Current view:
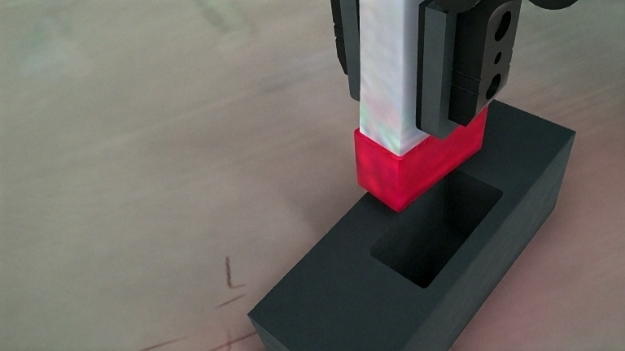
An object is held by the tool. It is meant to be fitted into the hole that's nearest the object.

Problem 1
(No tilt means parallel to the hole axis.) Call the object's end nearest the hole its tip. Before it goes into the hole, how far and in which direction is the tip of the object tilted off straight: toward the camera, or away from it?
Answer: 5° toward the camera

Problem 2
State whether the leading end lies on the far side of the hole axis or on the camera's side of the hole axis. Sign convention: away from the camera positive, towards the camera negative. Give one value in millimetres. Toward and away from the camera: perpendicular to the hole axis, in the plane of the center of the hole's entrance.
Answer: 18.7

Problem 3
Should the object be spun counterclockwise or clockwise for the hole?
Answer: Counterclockwise

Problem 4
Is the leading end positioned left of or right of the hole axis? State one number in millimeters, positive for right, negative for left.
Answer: -4.8

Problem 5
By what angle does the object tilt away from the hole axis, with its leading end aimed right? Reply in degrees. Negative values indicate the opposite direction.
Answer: -3

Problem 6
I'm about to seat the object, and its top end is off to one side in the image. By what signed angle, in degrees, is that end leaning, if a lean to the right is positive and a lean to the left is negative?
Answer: 3°

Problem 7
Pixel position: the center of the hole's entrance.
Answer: (437, 222)

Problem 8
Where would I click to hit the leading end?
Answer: (420, 165)

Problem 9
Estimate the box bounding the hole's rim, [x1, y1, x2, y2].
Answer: [366, 164, 505, 290]

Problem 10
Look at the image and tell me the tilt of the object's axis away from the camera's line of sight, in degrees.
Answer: 46 deg

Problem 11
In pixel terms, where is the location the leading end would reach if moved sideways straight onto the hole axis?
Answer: (437, 214)

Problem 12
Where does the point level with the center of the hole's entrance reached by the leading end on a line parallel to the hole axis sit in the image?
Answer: (420, 172)

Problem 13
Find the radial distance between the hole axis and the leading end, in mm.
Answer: 19.3 mm
